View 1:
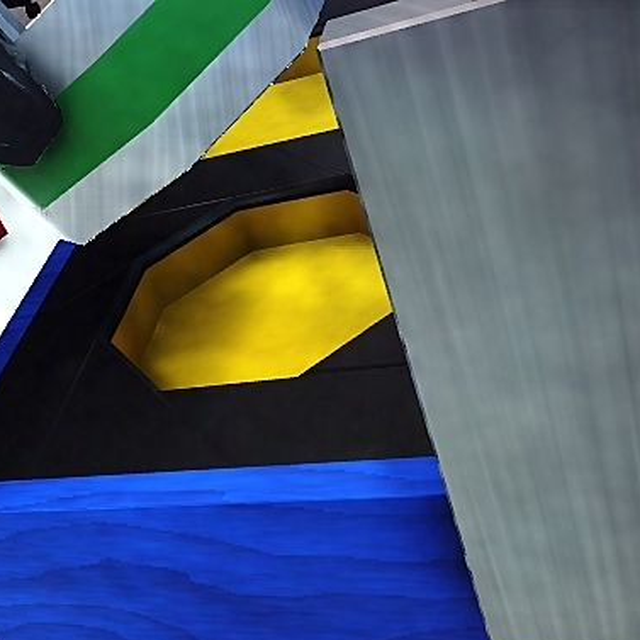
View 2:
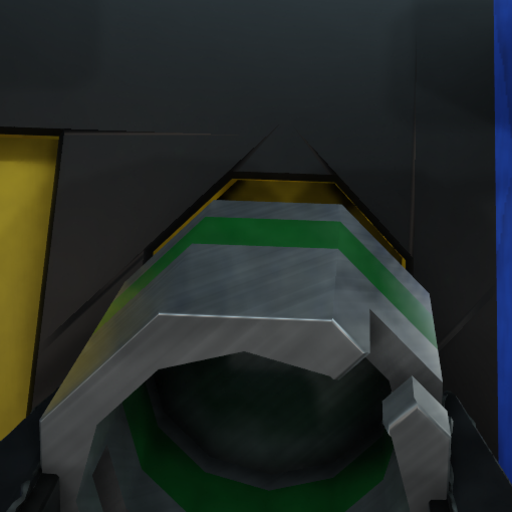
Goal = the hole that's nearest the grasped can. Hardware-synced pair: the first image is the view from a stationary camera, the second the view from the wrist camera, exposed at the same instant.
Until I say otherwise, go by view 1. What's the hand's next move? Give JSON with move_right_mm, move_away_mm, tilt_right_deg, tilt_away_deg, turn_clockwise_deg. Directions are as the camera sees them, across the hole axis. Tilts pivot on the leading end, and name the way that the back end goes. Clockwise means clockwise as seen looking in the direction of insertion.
{"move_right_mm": 1.9, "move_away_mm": 1.4, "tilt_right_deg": 19, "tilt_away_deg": -11, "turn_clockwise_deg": 0}
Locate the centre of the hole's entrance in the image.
[259, 271]
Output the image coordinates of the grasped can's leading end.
[185, 121]
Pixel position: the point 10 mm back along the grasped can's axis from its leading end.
[130, 58]
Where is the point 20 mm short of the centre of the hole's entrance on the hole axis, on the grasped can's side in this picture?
[211, 145]
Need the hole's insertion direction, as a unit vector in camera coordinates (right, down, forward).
[0.37, 0.74, 0.56]
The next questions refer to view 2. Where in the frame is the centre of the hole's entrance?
[274, 313]
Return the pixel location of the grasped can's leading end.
[275, 345]
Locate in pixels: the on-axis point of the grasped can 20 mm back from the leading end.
[256, 442]
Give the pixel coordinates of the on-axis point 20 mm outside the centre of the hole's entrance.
[264, 330]
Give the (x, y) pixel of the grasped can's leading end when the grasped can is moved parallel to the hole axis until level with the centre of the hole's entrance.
[286, 321]
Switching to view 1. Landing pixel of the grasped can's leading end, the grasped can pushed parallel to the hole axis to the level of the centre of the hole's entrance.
[248, 281]
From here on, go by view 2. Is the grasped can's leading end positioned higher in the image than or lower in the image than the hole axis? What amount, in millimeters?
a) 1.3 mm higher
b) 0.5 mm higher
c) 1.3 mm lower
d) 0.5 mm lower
c
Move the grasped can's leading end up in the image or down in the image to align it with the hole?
up
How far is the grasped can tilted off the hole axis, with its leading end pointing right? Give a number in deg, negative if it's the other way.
+2.2
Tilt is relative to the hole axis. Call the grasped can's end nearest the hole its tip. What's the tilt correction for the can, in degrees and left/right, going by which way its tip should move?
2.2° left
